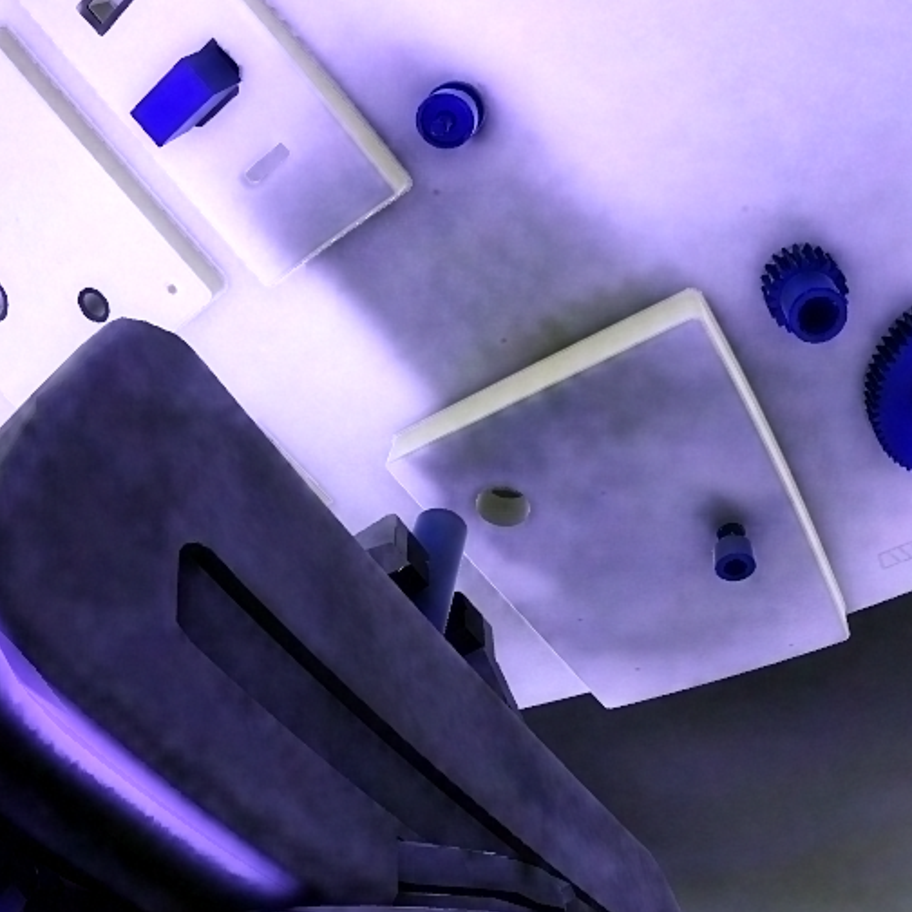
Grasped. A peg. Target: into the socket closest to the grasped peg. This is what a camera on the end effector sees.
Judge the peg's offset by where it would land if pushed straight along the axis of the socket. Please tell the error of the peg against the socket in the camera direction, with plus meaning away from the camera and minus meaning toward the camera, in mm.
-2 mm
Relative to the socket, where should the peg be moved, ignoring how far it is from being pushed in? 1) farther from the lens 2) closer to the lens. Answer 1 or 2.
1
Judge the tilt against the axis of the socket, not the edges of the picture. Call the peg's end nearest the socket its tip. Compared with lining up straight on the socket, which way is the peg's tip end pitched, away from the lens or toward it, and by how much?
Away from the lens, 6°
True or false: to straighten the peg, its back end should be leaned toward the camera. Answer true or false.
false
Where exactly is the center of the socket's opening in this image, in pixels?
(502, 507)
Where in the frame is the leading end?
(441, 528)
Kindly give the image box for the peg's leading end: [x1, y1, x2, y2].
[414, 507, 468, 549]
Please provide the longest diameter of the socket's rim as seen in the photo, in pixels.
54 px
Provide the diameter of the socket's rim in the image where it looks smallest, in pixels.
39 px
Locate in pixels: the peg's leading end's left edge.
(414, 522)
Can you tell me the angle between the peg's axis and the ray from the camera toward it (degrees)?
40°
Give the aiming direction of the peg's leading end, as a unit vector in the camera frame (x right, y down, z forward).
[0.18, -0.56, 0.81]
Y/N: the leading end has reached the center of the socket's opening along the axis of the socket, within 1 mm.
No
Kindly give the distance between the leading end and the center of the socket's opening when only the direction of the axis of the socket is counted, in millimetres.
17 mm
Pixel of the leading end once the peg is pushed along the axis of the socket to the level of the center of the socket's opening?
(451, 491)
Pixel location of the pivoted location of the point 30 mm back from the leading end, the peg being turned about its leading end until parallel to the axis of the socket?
(420, 606)
